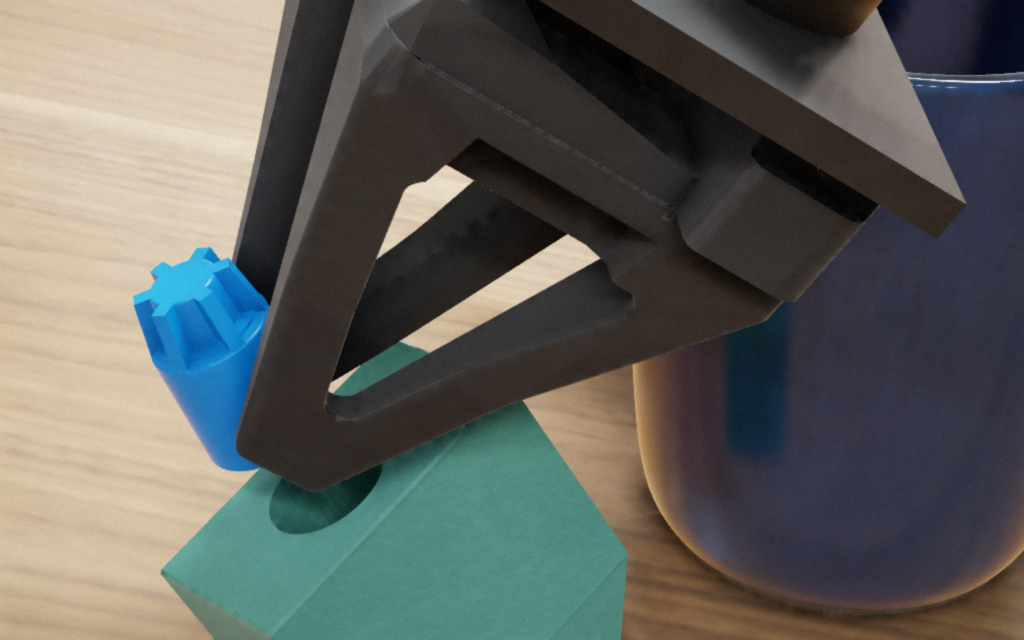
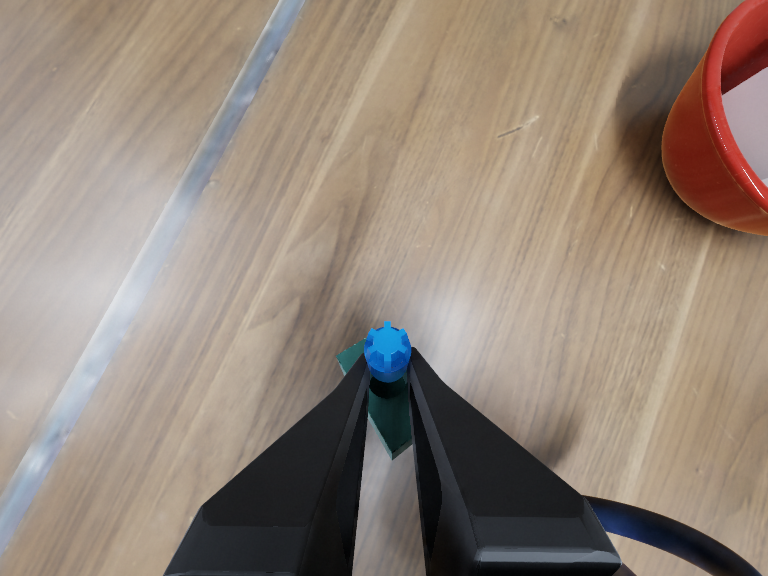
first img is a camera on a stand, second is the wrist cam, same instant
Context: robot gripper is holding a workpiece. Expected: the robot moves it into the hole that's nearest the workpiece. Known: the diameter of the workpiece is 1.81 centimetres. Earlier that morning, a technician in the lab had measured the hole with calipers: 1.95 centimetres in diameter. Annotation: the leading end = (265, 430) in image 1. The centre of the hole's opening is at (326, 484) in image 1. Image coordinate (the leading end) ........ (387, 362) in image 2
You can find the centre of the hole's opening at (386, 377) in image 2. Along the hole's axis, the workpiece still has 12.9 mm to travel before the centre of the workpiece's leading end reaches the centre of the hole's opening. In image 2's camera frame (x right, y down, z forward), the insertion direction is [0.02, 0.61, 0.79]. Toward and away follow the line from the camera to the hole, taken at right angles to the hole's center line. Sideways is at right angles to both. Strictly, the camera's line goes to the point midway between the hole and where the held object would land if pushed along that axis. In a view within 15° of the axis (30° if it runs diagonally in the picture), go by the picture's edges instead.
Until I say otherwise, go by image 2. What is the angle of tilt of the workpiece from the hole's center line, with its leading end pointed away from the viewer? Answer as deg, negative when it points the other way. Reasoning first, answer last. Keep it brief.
If it were straight, the workpiece would be seen about 22° from end-on
It's seen about 15° from end-on
Its rear end leans 22 - 15 = 7° toward the viewer, so its leading end points away from the viewer
Final answer: 7
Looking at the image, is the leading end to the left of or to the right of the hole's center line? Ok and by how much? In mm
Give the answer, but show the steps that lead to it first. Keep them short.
Leading end at (387, 362), hole at (386, 377)
Gap along the axis ≈ 12.9 mm
Pushed straight in, it lands at (388, 372)
Its miss has a component of 1.3 px to the right
Scale that way ≈ 2.05 px/mm
Offset = 1.3 / 2.05 = 0.6 mm
Final answer: Right, 0.6 mm
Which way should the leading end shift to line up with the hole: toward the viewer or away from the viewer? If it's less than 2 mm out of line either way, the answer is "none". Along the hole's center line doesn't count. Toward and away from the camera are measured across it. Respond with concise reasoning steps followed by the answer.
Image 2: leading end at (387, 362), hole at (386, 377)
Image 1: leading end at (265, 430), hole at (326, 484)
Let g be the gap along the axis, d the offset away from image 2's camera, and s the offset to the right in image 2
s ≈ 0.6 mm
In image 2 it looks 6.5 mm out along the axis: 0.32 g + 0.95 d - 0.01 s = 6.5
In image 1 it looks 11.5 mm out along the axis: 0.84 g + 0.15 d + 0.53 s = 11.5
Solving: g = 12.9 mm, d = 2.5 mm
Final answer: Toward
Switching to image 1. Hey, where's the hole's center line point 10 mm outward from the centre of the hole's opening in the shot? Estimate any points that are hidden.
(291, 438)
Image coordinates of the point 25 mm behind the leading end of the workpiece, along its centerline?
(192, 300)
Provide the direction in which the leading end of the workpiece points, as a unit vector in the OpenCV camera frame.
[0.37, 0.75, 0.55]
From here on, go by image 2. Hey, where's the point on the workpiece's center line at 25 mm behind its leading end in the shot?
(387, 343)
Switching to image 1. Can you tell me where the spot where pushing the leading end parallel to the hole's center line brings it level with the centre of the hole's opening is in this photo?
(311, 489)
